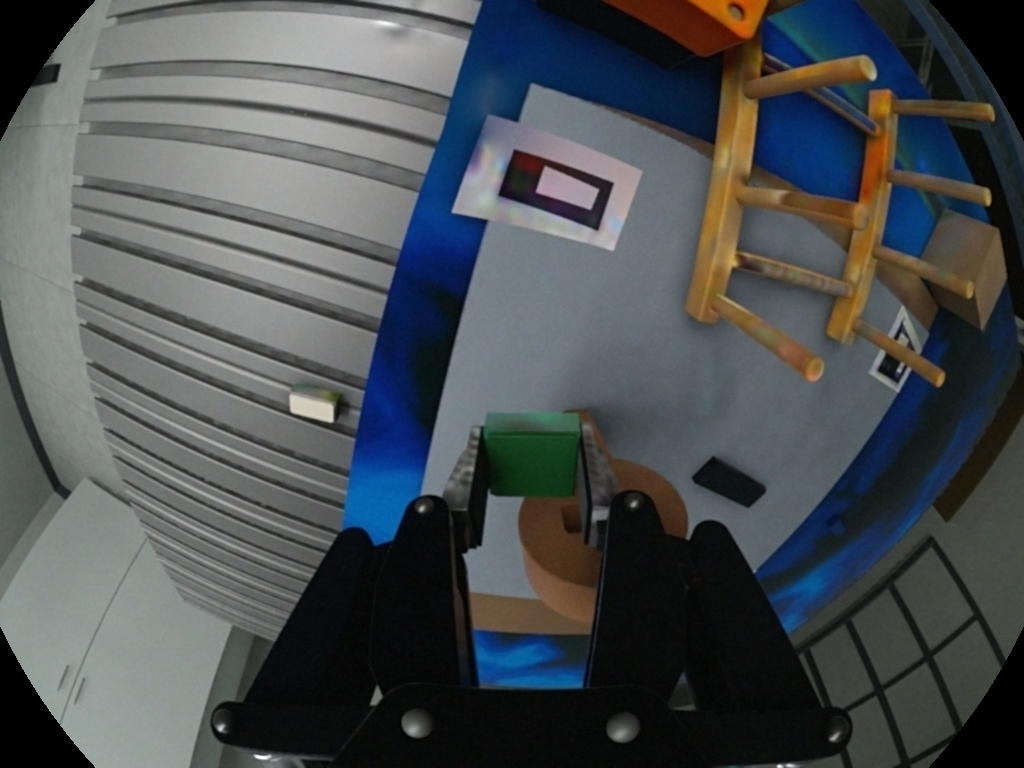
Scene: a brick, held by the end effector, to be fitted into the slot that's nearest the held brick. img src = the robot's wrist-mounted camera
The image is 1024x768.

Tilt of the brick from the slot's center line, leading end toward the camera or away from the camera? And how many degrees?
Away, 0.5°
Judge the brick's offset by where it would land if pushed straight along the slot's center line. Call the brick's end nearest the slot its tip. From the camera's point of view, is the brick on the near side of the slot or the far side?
The near side.
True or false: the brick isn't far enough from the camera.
True
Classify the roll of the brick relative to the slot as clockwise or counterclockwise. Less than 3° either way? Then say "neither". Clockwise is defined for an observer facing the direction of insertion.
Clockwise
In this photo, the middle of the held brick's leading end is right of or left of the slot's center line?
Left
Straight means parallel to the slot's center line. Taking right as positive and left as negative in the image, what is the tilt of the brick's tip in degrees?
-4.4°
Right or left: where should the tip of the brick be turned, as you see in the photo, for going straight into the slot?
right
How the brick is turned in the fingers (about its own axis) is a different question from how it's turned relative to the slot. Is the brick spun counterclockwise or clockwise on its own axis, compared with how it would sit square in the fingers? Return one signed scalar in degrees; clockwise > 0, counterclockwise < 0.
1.0
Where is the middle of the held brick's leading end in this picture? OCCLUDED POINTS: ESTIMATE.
[532, 488]
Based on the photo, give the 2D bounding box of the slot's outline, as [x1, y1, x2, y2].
[560, 495, 648, 534]
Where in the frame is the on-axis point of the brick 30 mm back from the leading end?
[532, 427]
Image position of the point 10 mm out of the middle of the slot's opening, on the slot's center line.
[605, 499]
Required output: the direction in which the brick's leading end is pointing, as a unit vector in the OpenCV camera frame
[0.03, 0.85, 0.53]
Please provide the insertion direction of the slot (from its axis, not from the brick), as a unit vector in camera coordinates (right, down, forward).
[0.11, 0.85, 0.52]
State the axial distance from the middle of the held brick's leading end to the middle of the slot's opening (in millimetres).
23.5 mm
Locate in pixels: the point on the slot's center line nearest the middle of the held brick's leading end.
[606, 476]
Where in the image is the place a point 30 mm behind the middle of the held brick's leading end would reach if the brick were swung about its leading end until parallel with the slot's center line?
[525, 426]
